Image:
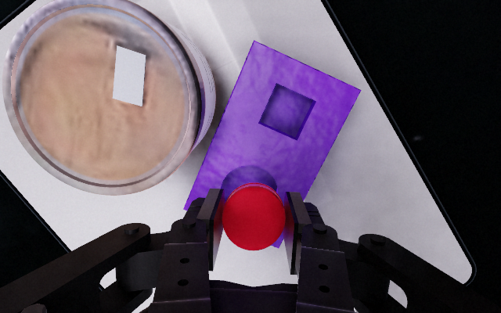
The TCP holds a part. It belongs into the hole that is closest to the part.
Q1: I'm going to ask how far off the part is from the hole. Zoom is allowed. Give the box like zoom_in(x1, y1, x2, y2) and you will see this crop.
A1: zoom_in(190, 130, 320, 260)
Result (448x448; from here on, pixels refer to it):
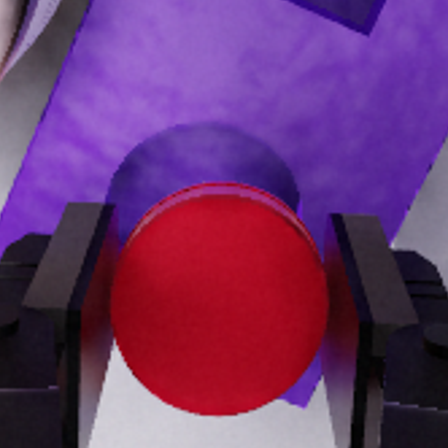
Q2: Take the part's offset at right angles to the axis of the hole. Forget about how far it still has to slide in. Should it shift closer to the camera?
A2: Yes
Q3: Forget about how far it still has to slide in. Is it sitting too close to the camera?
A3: No
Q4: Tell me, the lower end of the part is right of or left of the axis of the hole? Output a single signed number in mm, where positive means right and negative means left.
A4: 3.2
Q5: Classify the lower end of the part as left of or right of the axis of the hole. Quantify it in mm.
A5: right, 3.2 mm
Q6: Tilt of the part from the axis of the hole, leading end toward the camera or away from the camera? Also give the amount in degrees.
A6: away, 14°
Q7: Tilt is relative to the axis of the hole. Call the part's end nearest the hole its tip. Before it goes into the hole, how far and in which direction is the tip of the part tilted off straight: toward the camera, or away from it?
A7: 14° away from the camera
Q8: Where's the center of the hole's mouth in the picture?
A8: (202, 219)
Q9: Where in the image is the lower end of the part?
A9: (219, 286)
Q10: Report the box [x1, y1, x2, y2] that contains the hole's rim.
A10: [103, 122, 301, 311]
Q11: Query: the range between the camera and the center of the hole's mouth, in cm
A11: 18.1 cm
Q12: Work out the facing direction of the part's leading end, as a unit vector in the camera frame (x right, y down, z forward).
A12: [0.02, -0.01, 1.00]
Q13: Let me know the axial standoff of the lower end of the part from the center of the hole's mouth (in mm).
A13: 22.4 mm
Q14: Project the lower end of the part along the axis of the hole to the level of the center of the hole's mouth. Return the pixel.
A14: (221, 229)
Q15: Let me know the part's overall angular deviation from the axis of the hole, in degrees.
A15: 14°
